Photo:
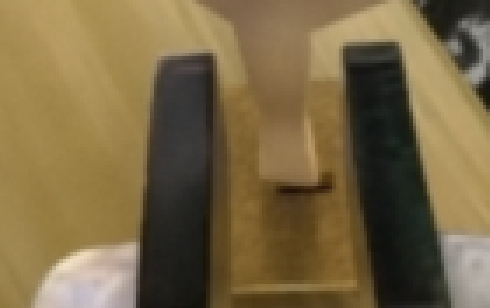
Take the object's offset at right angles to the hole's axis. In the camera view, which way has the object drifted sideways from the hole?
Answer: To the left
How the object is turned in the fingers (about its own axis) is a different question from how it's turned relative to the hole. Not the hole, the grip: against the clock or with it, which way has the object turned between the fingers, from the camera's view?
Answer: with
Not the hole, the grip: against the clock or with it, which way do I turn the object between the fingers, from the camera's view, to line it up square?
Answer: against
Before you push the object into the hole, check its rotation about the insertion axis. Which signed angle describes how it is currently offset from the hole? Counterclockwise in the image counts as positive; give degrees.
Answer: -11.9°
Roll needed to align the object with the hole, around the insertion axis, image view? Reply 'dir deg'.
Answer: ccw 11.9
